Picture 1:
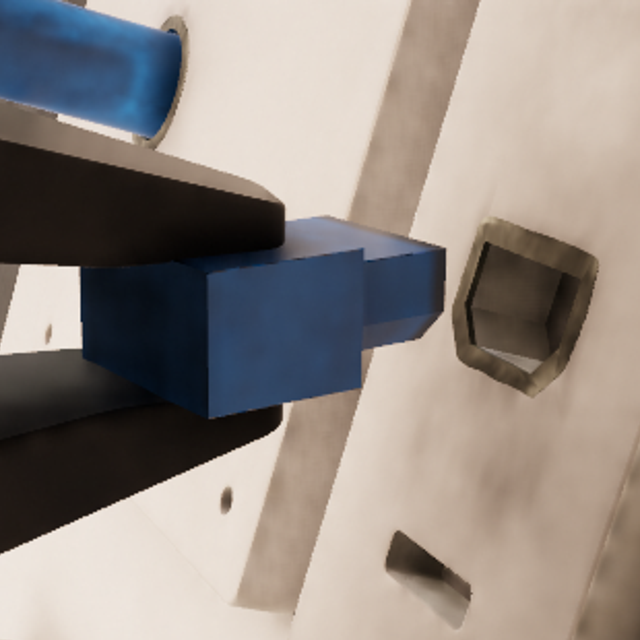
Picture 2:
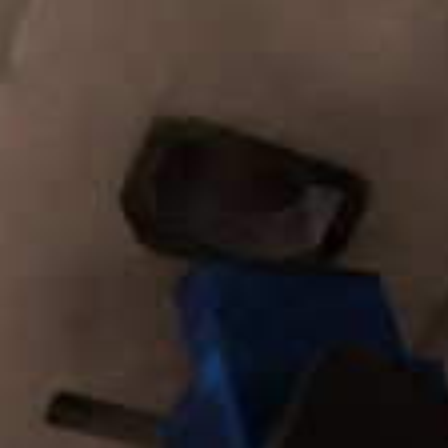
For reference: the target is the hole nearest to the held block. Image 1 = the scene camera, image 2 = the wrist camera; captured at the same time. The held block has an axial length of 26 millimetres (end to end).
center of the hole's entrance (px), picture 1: (514, 309)
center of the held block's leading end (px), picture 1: (382, 278)
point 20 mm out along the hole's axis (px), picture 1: (327, 263)
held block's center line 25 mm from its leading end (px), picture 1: (145, 318)
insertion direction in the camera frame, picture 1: [0.90, 0.16, 0.39]
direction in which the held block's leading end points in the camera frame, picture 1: [0.84, -0.19, 0.51]
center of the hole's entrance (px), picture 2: (239, 209)
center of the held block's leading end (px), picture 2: (268, 293)
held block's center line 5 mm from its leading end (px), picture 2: (283, 341)
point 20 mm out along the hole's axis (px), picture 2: (276, 327)
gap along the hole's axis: 14.5 mm
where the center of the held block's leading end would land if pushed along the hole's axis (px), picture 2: (243, 211)
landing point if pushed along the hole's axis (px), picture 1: (516, 311)

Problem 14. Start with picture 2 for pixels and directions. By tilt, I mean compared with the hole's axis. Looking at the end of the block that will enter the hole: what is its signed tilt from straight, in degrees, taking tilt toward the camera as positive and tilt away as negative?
22°

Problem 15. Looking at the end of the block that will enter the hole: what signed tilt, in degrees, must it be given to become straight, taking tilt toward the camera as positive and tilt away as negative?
-22°
